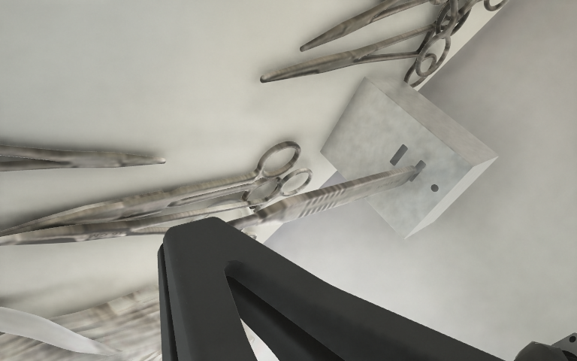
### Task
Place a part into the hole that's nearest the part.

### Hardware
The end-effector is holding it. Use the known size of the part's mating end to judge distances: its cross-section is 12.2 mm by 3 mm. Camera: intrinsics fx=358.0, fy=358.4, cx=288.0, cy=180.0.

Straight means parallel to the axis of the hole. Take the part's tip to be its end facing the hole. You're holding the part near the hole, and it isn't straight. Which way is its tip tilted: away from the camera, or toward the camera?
away
